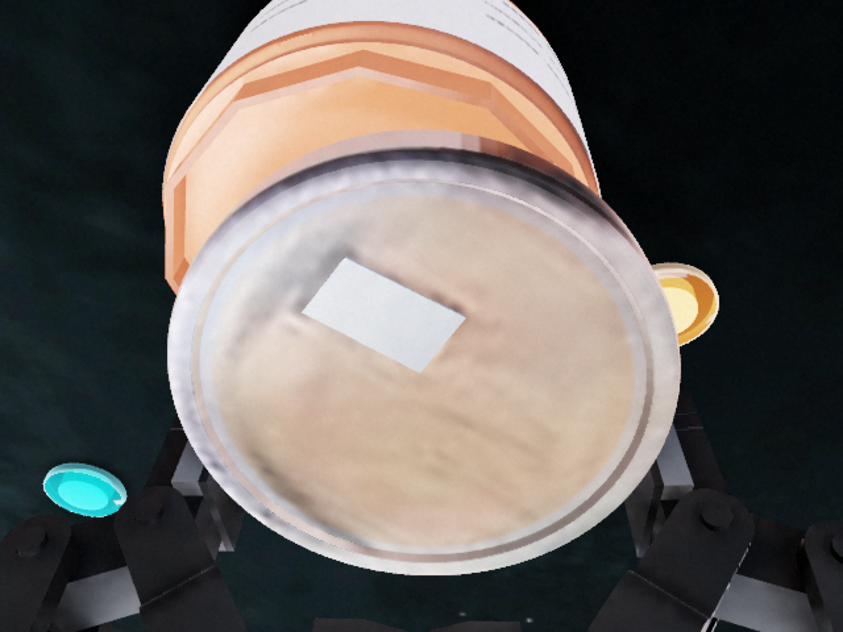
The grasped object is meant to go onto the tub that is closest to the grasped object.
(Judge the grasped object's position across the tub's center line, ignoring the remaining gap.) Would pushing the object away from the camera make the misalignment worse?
Yes
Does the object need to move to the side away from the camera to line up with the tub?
No
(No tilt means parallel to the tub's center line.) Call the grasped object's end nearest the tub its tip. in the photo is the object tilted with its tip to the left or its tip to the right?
right
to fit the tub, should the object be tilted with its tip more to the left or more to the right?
left
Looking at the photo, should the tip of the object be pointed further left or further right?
It should be pointed further left.
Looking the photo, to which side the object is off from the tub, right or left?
Right
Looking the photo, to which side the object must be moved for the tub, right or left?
Left
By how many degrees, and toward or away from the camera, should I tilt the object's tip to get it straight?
11 degrees, toward the camera.
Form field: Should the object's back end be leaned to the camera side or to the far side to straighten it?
The back end should be leaned 11° to the far side.
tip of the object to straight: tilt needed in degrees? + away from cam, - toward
-11°
